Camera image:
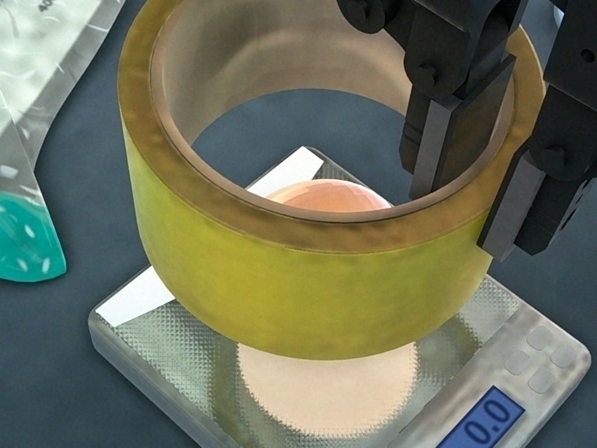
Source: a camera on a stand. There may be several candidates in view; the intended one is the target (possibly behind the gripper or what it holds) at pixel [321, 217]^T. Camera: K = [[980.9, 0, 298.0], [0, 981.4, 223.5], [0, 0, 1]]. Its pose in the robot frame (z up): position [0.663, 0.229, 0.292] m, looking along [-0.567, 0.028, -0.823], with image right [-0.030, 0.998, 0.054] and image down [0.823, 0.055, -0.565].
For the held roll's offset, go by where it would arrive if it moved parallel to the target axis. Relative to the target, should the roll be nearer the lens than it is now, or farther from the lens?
Nearer
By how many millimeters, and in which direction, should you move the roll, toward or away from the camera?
6.2 mm toward the camera
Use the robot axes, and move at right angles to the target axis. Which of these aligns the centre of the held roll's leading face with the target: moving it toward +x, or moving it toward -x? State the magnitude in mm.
+x, 6.3 mm
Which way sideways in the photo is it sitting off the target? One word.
left
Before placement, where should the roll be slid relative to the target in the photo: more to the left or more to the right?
It should be slid more to the right.
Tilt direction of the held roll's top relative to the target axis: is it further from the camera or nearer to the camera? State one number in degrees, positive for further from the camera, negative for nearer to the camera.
-1
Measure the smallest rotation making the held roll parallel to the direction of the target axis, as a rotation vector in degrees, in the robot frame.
[0, -1, 0]
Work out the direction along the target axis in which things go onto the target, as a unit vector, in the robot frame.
[0.00, 0.00, -1.00]
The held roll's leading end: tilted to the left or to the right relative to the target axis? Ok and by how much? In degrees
0°
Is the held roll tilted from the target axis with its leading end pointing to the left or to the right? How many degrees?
0°
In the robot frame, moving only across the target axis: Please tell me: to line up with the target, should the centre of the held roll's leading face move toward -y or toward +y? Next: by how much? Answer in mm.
+y, 1.1 mm
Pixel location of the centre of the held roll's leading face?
(318, 197)
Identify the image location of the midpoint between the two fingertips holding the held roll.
(484, 189)
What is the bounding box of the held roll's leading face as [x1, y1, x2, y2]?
[137, 63, 498, 361]
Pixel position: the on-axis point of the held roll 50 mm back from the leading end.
(333, 77)
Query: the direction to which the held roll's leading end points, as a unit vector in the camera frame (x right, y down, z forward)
[-0.05, 0.55, 0.83]
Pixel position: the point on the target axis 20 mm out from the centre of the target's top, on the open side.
(327, 174)
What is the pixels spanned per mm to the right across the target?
3.6
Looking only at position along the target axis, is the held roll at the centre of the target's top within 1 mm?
yes
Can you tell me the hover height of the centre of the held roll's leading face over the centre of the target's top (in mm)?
1.0 mm
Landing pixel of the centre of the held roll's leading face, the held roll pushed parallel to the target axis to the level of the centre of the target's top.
(318, 199)
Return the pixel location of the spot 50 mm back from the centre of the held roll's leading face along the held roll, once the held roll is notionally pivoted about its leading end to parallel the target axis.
(333, 74)
